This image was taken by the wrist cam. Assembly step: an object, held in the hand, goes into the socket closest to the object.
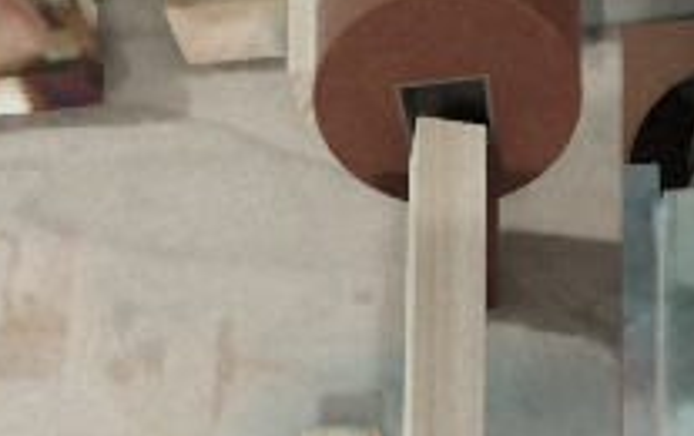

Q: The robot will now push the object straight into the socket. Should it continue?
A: No. Turn the object 17.8 deg counterclockwise, as seen from its rear end. Then slide it straight in.

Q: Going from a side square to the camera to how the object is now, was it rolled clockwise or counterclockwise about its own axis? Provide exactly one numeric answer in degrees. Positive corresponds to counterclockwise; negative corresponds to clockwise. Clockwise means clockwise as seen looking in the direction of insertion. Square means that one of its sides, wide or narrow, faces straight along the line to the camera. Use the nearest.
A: -9.6

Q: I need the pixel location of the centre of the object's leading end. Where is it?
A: (447, 144)

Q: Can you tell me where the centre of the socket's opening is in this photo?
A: (446, 115)

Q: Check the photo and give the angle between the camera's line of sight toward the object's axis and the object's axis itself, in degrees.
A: 49.7

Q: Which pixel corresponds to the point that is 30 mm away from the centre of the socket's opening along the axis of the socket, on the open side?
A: (446, 219)

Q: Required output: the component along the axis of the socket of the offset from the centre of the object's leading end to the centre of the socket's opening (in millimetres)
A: 8.3

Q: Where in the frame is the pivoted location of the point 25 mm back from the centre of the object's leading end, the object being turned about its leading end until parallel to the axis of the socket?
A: (446, 231)

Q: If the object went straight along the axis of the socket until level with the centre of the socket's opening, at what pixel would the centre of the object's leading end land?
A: (447, 116)

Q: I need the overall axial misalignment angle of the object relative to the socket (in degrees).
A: 0.5
